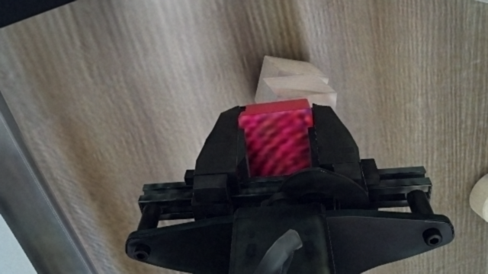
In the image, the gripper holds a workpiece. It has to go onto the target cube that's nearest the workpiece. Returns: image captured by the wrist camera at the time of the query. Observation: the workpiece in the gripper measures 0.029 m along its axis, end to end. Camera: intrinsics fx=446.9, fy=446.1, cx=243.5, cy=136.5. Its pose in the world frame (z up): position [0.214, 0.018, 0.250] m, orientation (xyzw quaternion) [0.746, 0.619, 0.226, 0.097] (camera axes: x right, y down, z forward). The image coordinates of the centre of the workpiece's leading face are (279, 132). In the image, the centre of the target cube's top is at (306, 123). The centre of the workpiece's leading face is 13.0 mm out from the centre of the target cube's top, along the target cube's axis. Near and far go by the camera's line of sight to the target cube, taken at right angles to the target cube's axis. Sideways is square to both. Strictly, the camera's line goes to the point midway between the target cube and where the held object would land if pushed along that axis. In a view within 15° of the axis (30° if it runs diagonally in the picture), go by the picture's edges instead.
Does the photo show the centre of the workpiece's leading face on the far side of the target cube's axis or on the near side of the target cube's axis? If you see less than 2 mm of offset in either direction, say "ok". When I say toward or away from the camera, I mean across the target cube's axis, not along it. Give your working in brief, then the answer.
Leading end at (279, 132), target cube at (306, 123)
Gap along the axis ≈ 13.0 mm
Pushed straight on, it lands at (271, 121)
Its miss has a component of 22.8 px to the near side
Scale that way ≈ 1.79 px/mm
Offset = 22.8 / 1.79 = 12.7 mm
Final answer: near side
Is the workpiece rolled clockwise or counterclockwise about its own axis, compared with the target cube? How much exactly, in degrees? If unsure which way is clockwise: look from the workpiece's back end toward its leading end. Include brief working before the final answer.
Across its leading end, its midline runs from (248, 136) to (310, 129)
Matched to the target cube, that would run from (248, 132) to (311, 132)
So it's rolled about 6° counterclockwise
Final answer: 6° counterclockwise
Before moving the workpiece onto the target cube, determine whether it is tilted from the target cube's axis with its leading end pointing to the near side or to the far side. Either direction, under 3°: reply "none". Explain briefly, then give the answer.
Leading end at (279, 132)
20 mm back along its center line: (278, 143)
If it were straight, that would be at (293, 152)
The difference has a component of 14.4 px to the near side
At about 2.05 px/mm, that's 14.4 / 2.05 = 7.0 mm
Its back end leans asin(7.0 / 20) = 20° that way, so its leading end points to the far side
Final answer: far side
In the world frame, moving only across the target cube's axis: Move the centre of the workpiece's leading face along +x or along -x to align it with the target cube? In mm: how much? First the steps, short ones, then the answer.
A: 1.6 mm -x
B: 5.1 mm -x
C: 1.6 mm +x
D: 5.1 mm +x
Move right ≈ 12.9 mm, along [-0.48, 0.88, 0.00]
Move to the far side ≈ 12.8 mm, along [0.88, 0.48, 0.00]
x: 12.9 × -0.48 + 12.8 × 0.88 = 5.1 mm
Final answer: D
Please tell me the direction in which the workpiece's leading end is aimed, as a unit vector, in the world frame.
[0.26, 0.26, -0.93]
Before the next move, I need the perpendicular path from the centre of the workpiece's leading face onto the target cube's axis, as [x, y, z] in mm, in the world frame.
[5.0, 17.5, 0.0]
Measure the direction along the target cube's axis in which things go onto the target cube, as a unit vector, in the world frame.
[0.00, 0.00, -1.00]
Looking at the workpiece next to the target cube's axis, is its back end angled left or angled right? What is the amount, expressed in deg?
6° left
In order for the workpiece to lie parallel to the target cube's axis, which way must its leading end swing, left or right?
left
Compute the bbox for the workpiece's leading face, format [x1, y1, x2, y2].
[244, 97, 313, 166]
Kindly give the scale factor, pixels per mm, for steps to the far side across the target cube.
1.7
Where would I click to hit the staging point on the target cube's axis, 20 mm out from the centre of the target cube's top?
(321, 140)
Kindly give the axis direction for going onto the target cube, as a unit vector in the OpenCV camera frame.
[-0.22, -0.43, 0.88]
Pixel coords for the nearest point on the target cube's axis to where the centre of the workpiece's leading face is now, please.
(316, 134)
